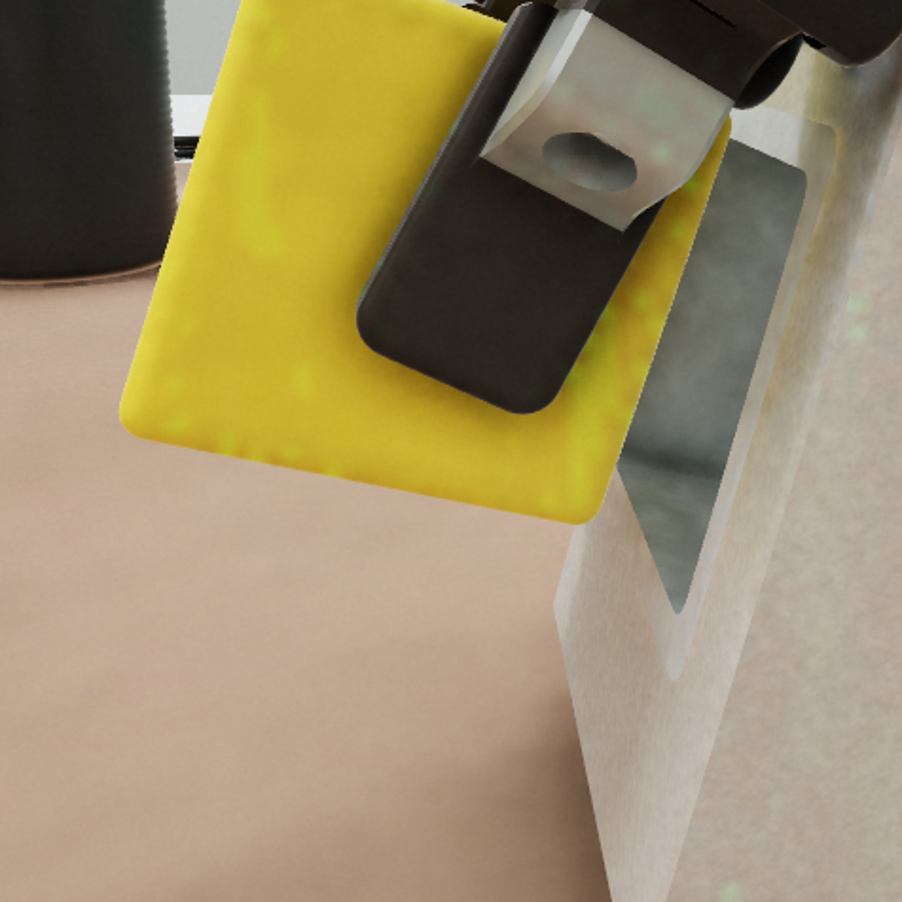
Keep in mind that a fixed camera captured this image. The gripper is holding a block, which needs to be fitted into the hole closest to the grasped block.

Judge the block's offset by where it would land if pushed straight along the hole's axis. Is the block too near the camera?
No
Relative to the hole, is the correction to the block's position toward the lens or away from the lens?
Toward the lens
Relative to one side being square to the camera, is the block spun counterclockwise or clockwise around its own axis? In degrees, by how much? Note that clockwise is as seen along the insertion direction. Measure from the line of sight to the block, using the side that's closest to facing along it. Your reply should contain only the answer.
8° clockwise
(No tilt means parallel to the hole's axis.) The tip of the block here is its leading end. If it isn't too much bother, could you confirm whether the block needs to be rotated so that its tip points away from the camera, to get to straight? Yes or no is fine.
No
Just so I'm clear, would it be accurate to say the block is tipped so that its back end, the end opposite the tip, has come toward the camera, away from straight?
Yes
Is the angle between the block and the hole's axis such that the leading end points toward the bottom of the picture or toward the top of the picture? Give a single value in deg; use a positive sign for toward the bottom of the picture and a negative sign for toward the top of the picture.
3
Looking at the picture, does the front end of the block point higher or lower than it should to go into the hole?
lower
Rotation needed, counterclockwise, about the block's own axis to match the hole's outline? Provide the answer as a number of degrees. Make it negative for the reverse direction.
-1
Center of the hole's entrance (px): (693, 340)
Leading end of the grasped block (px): (618, 278)
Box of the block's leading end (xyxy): [528, 84, 744, 533]
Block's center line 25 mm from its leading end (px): (428, 223)
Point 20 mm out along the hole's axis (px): (541, 307)
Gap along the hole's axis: 11 mm
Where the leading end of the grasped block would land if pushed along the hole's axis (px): (695, 296)
